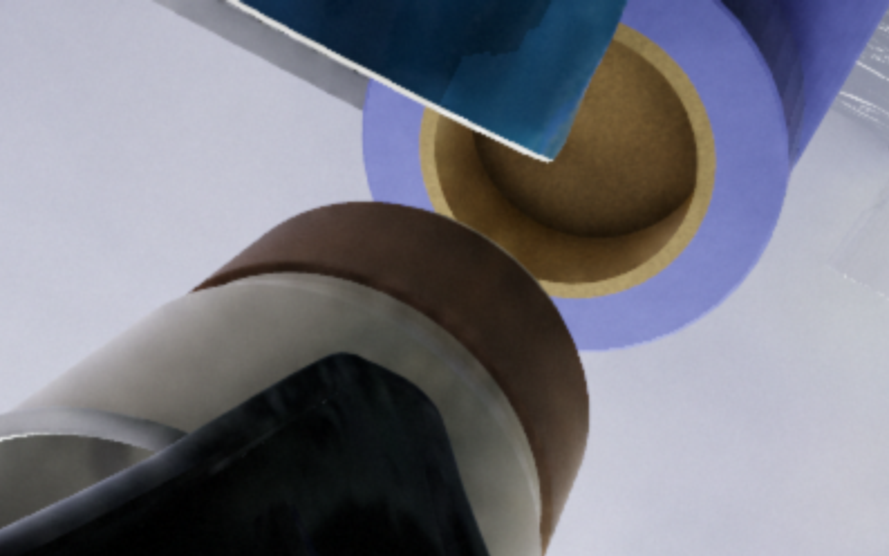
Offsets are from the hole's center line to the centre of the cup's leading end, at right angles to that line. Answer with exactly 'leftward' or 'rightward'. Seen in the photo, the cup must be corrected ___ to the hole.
leftward
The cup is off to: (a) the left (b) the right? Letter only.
b
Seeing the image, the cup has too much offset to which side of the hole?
The right
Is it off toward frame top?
Yes
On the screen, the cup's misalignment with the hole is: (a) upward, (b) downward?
(a) upward
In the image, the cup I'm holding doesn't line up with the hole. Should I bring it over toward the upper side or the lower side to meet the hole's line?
lower
